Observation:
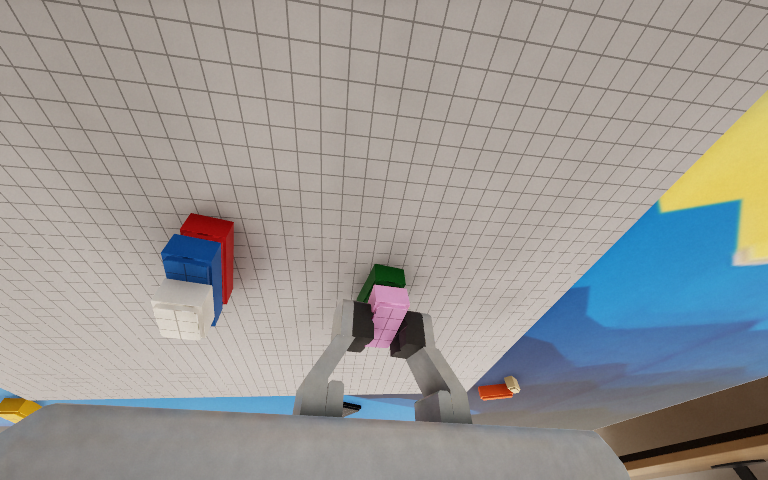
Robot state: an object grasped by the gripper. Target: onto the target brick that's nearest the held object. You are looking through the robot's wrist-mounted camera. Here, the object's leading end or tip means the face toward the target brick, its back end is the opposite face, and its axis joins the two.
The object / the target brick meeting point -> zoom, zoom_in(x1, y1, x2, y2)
zoom_in(330, 250, 430, 350)
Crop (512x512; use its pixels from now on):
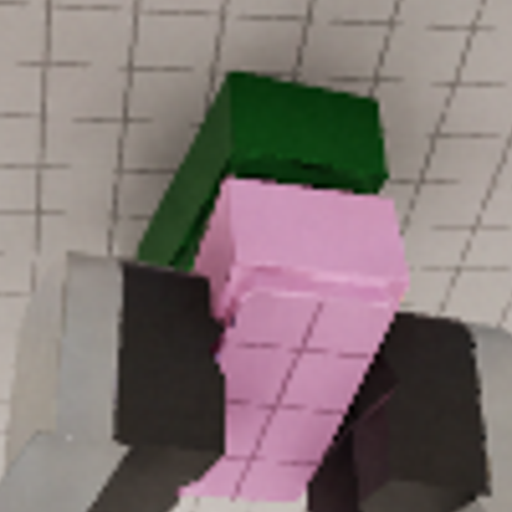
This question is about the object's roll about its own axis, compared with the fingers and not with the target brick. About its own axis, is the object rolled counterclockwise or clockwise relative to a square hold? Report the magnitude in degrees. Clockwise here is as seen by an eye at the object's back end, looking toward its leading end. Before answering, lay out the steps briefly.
Across its leading end, its midline runs from [182, 294] to [341, 311]
Square in the fingers, that would run from [184, 289] to [339, 316]
So it's rolled about 5° counterclockwise
Answer: 5° counterclockwise
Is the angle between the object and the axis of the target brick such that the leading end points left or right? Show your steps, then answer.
Leading end at [263, 303]
10 mm back along its center line: [273, 391]
If it were straight, that would be at [269, 399]
The difference has a component of 4.3 px right
At about 11.1 px/mm, that's 4.3 / 11.1 = 0.4 mm
Its back end leans asin(0.4 / 10) = 2° that way, so its leading end points left
Answer: Left
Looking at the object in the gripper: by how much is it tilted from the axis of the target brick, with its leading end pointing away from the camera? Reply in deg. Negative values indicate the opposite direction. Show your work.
If it were straight, the object would be seen about 58° from end-on
It's seen about 51° from end-on
Its back end leans 58 - 51 = 7° closer to the camera, so its leading end points farther from the camera
Answer: +7
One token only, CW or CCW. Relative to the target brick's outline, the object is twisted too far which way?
CCW
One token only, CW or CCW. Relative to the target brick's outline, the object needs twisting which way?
CW
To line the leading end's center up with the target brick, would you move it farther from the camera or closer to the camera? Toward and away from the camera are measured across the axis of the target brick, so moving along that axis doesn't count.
Farther
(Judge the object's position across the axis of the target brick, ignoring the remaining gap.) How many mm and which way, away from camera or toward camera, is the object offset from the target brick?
2.8 mm toward the camera.
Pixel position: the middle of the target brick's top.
[256, 273]
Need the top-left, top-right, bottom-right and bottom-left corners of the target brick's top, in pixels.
[240, 173], [380, 198], [269, 359], [144, 341]
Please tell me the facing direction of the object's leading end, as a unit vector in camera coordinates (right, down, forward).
[-0.10, -0.60, 0.80]
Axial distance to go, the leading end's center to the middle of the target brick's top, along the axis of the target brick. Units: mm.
5.2 mm
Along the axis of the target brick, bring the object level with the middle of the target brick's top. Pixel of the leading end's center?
[260, 257]
